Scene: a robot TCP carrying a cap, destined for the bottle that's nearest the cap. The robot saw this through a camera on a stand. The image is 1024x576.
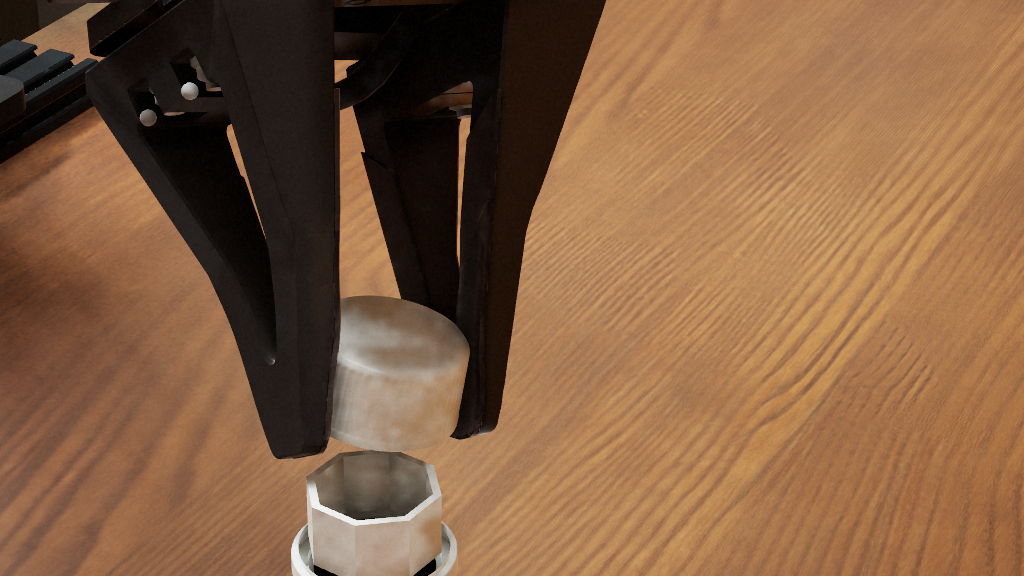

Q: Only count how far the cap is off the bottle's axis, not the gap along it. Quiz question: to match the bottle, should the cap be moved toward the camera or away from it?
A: Toward it
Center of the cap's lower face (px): [376, 407]
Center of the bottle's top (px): [373, 485]
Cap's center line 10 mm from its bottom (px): [385, 360]
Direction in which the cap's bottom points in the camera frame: [-0.19, 0.87, 0.46]
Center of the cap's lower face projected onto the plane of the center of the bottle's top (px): [376, 436]
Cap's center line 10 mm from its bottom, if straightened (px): [375, 360]
